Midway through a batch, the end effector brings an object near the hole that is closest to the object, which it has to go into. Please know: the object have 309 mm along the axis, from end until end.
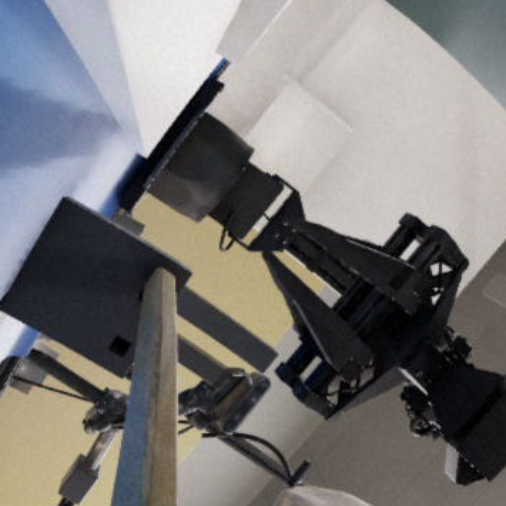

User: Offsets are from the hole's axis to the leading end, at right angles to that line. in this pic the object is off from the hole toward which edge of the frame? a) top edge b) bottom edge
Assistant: a
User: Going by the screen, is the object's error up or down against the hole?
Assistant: The error is up on the screen.
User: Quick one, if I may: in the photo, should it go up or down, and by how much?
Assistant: Down, 6 mm
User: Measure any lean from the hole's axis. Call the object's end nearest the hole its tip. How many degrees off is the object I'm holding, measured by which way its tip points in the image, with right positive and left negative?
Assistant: 2.6°
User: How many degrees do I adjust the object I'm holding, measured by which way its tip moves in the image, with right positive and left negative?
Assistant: -2.6°
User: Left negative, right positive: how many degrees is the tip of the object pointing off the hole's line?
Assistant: 2.6°
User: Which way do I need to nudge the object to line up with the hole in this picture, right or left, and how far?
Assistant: Left, 3 mm
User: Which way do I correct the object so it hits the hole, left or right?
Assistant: left
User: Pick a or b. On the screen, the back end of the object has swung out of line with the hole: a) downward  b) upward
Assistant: a
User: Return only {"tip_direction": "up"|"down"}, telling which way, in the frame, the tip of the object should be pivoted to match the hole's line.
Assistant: {"tip_direction": "down"}
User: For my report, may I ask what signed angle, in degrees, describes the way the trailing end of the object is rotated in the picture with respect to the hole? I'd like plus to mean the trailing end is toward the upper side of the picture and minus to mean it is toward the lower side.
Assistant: -9.1°
